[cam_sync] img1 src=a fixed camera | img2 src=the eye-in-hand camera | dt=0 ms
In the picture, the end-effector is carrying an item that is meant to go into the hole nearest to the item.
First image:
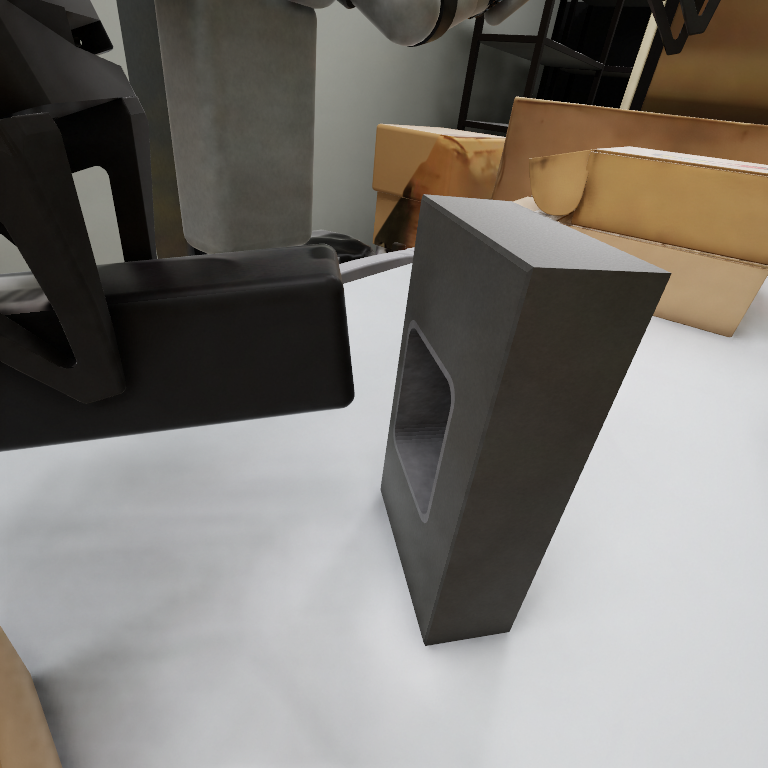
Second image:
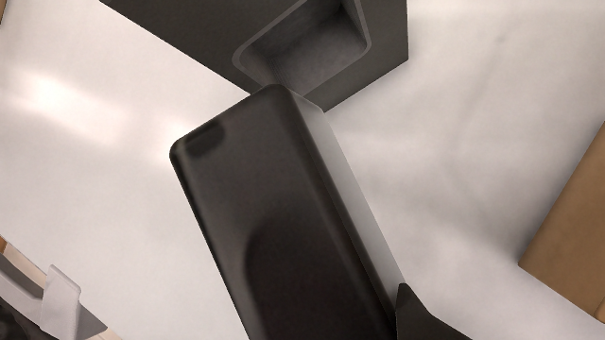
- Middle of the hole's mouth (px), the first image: (417, 419)
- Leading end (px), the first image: (345, 323)
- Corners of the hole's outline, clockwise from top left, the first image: (411, 321), (454, 391), (424, 522), (393, 437)
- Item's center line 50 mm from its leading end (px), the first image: (208, 338)
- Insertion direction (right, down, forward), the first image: [0.97, -0.02, 0.23]
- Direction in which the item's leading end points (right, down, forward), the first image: [0.99, -0.12, 0.10]
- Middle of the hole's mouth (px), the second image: (311, 53)
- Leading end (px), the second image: (251, 121)
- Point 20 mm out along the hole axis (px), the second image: (332, 90)
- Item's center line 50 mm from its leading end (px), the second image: (311, 247)
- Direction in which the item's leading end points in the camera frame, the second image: [-0.43, -0.90, 0.07]
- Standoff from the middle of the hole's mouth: 23.6 mm
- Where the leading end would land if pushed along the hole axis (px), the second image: (226, 70)
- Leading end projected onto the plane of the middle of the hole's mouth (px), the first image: (406, 323)
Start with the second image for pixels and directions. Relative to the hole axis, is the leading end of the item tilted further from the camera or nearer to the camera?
Nearer
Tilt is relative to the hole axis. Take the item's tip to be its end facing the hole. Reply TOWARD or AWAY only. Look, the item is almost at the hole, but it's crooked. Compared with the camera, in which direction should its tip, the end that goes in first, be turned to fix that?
AWAY
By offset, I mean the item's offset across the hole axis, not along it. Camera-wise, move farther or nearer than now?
Farther
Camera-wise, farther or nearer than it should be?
Nearer
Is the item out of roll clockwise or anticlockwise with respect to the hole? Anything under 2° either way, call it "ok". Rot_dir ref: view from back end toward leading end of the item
ok
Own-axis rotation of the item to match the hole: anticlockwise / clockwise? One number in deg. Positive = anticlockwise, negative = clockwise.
0
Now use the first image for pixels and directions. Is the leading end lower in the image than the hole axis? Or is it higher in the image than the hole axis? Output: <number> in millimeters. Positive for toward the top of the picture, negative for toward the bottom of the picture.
+35.6
